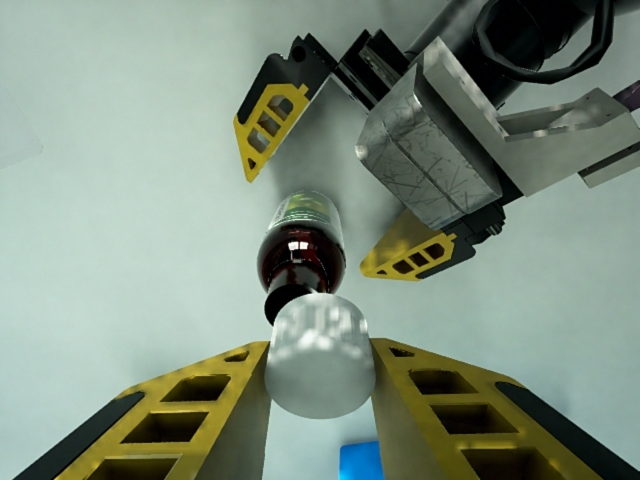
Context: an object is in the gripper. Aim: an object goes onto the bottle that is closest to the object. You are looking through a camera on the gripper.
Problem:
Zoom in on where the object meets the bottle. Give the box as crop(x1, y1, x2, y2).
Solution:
crop(200, 130, 460, 390)
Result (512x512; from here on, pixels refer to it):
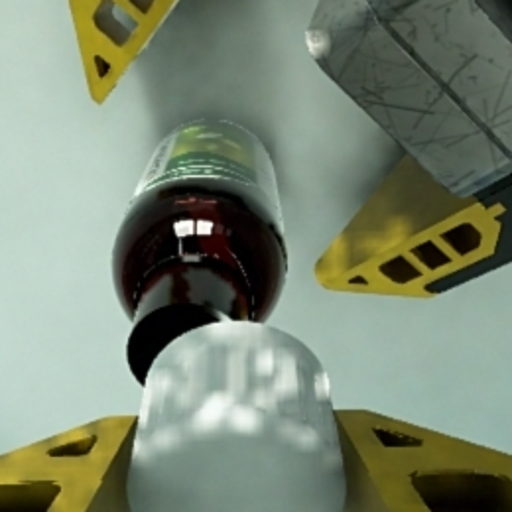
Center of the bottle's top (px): (187, 355)
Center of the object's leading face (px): (237, 396)
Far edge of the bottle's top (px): (184, 404)
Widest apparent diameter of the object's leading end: 184 px
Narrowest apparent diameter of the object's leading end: 143 px
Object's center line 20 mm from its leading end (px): (236, 504)
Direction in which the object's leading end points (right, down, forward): [0.01, -0.42, 0.91]
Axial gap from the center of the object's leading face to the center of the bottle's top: 25.4 mm
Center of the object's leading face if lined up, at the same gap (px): (174, 447)

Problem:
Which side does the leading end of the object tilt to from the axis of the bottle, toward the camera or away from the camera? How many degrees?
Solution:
Toward, 2°

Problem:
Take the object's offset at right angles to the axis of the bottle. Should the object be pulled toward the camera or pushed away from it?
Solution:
pushed

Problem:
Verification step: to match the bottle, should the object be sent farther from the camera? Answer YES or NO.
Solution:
YES

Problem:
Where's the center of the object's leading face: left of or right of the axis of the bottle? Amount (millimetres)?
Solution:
Right, 9.6 mm
